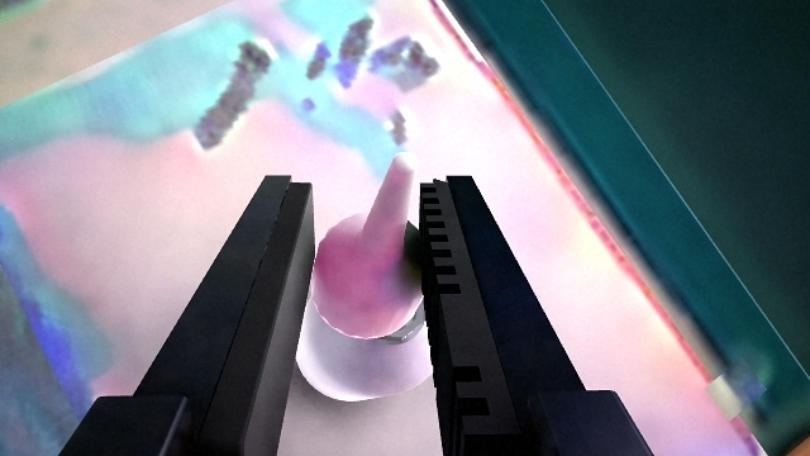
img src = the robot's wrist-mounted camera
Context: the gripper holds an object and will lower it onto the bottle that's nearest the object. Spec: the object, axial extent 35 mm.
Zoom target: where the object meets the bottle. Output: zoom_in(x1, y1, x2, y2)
zoom_in(170, 66, 560, 456)
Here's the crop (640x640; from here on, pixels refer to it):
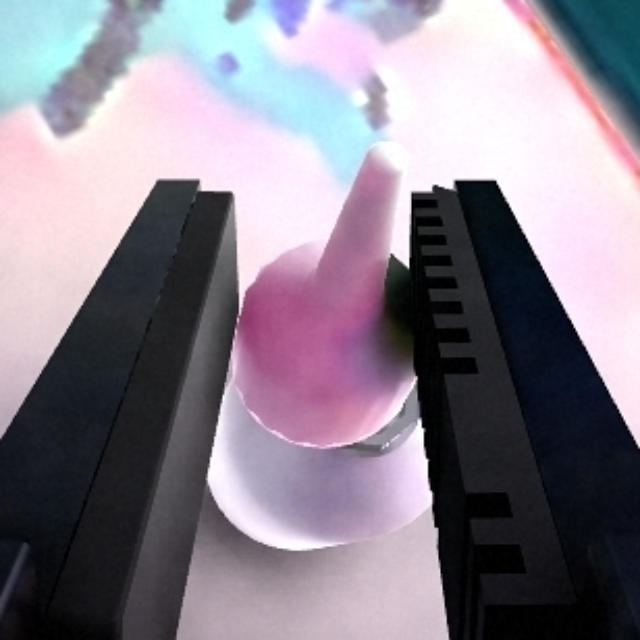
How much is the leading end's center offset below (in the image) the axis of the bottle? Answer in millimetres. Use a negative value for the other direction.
3.4
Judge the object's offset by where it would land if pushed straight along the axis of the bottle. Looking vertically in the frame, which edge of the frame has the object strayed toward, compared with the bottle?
The bottom edge
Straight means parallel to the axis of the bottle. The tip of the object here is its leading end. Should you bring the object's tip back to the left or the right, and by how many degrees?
The right, 3°
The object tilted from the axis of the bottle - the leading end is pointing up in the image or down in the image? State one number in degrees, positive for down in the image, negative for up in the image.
12
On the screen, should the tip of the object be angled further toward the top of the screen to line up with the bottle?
Yes
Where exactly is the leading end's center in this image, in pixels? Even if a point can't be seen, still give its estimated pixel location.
(321, 365)
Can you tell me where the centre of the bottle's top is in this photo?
(368, 395)
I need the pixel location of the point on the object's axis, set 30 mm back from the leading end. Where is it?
(370, 192)
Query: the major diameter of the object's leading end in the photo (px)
180 px
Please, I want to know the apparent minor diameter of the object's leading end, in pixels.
165 px
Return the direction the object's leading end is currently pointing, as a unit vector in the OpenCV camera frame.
[-0.16, 0.47, 0.87]
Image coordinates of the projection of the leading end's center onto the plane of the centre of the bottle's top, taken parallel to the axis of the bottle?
(303, 422)
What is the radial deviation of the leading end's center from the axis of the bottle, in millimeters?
8.6 mm
